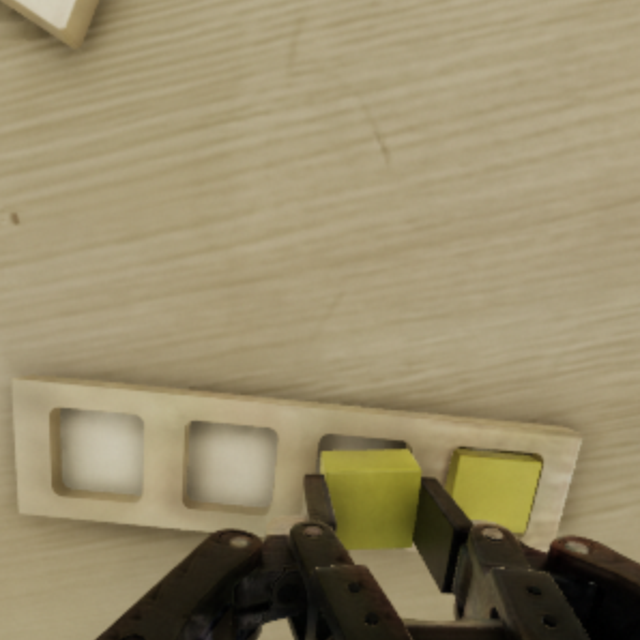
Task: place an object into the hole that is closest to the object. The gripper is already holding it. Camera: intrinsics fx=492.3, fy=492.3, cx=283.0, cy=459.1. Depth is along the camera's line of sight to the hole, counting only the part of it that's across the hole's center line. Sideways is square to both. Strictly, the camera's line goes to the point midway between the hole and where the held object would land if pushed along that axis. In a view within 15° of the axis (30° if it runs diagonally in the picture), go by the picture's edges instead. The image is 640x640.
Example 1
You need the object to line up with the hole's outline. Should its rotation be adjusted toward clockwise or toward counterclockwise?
It should be adjusted toward clockwise.
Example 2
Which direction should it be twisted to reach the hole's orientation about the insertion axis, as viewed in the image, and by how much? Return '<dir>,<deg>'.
clockwise,6
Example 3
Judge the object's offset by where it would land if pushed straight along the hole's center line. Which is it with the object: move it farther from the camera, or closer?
Move it farther from the camera, 3 mm.
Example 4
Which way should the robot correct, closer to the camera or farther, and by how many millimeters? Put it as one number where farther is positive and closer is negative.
+3 mm
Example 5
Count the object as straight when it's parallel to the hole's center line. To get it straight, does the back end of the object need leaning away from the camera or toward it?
Toward the camera
